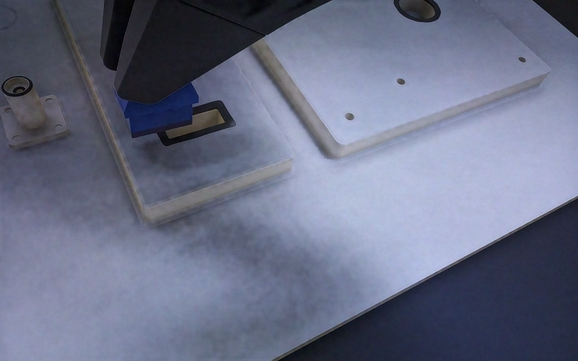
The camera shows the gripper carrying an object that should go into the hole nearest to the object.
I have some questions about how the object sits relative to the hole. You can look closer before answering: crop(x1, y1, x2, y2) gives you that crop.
crop(60, 60, 310, 310)
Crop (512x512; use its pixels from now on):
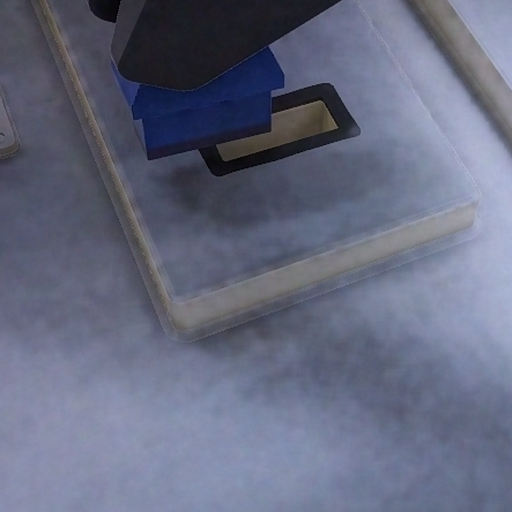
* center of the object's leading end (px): (204, 131)
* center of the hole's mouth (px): (274, 127)
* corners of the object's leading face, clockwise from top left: (133, 130), (255, 103), (271, 131), (148, 161)
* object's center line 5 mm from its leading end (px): (202, 105)
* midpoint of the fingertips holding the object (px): (145, 54)
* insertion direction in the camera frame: [-0.15, 0.55, 0.82]
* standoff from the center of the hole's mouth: 5.7 mm
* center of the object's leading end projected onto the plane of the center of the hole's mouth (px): (207, 155)
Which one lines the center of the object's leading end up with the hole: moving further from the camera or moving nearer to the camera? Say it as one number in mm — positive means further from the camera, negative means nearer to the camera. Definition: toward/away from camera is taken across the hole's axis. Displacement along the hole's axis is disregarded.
+4.7
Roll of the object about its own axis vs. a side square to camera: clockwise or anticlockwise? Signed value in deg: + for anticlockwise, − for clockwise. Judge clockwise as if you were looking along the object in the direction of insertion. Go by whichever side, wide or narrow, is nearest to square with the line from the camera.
+16
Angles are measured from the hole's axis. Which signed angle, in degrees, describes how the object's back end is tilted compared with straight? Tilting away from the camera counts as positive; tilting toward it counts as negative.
+6°
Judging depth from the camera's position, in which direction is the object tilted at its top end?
Away from the camera's position
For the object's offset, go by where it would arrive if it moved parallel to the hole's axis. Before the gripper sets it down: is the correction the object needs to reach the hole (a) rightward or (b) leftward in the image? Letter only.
a
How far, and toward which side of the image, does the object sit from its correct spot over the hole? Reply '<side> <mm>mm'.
left 10.5mm
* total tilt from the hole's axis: 6 degrees
